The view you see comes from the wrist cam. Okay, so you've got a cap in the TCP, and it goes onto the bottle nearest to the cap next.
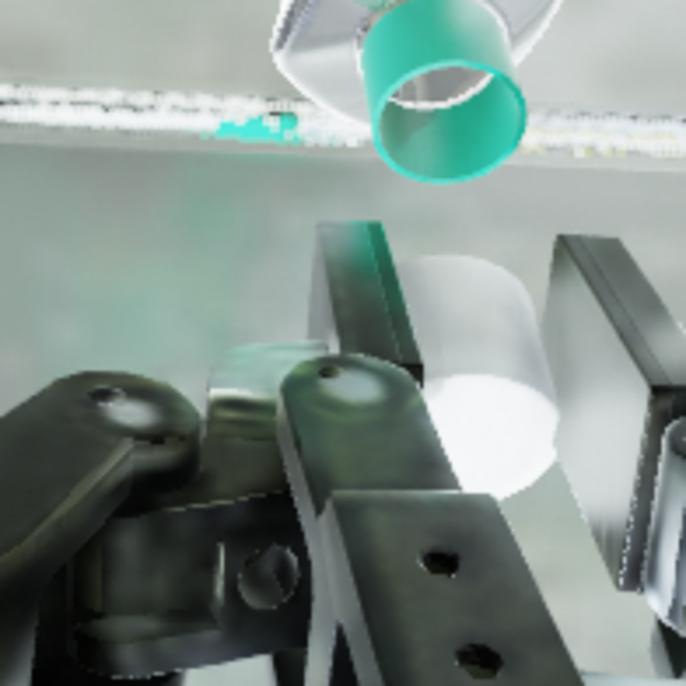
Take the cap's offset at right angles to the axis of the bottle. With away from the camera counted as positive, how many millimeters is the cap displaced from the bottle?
7.8 mm

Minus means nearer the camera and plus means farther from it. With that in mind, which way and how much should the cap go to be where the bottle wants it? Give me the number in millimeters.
-7.8 mm

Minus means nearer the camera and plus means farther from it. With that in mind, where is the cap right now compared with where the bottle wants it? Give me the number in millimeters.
+7.8 mm

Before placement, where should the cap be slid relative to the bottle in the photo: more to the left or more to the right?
It should be slid more to the right.

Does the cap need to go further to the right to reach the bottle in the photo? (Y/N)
Y

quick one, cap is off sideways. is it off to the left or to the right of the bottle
to the left
